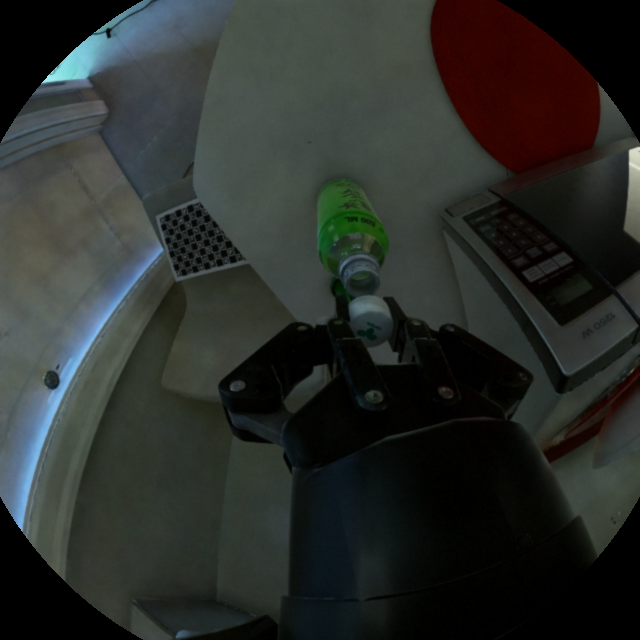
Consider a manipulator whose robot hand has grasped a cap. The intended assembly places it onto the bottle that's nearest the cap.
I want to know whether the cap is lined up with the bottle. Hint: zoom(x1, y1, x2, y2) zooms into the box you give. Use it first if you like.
zoom(310, 270, 420, 380)
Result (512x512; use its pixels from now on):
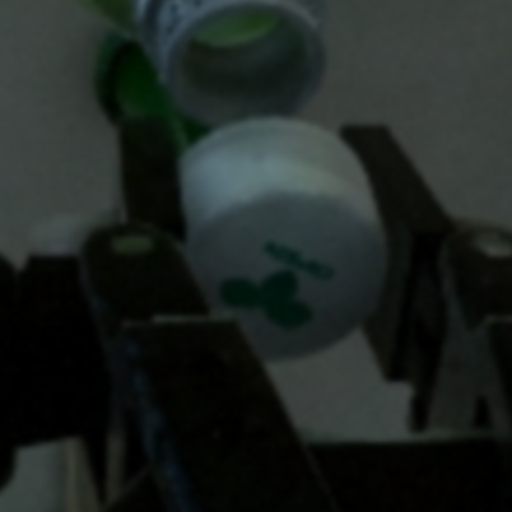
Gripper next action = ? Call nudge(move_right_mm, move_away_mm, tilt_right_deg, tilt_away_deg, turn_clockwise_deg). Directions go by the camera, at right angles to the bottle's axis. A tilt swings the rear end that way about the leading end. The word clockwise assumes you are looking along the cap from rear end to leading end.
nudge(1.7, -3.7, -1, 6, 0)
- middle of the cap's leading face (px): (262, 204)
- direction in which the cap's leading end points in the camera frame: [0.01, -0.61, 0.79]
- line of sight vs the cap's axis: 37°
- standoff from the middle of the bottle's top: 0.0261 m
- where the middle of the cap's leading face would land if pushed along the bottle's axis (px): (239, 90)
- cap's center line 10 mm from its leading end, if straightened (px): (273, 255)
